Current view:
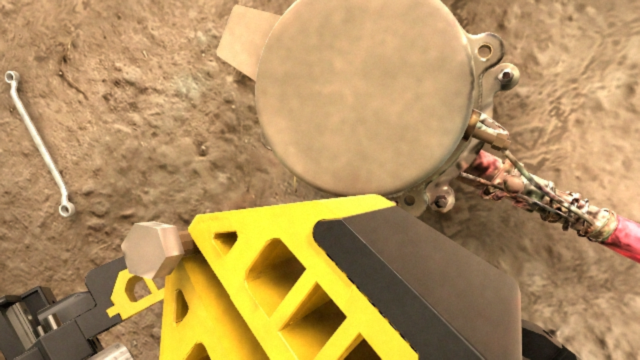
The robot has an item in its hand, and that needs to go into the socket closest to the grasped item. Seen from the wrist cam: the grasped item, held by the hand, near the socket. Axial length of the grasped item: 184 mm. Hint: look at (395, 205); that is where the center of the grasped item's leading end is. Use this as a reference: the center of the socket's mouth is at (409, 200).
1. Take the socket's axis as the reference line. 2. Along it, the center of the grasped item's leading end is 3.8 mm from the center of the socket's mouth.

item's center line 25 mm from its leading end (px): (383, 208)
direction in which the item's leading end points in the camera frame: [0.40, 0.01, 0.92]
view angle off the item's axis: 15°
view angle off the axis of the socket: 10°
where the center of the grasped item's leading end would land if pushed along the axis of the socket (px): (396, 204)
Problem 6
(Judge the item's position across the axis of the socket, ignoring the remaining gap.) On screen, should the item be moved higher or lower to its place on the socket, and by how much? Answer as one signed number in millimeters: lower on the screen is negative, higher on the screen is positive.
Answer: +3 mm
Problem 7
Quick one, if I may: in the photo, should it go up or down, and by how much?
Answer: Up, 3 mm
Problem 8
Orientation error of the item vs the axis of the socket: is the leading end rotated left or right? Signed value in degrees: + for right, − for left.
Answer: 8
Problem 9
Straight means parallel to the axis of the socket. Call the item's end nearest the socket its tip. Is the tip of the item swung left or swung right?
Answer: It's swung right.
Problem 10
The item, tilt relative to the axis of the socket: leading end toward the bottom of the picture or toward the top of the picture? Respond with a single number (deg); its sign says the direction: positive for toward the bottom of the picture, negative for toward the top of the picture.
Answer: 6
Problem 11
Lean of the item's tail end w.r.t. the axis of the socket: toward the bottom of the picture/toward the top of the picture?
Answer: up
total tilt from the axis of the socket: 10°
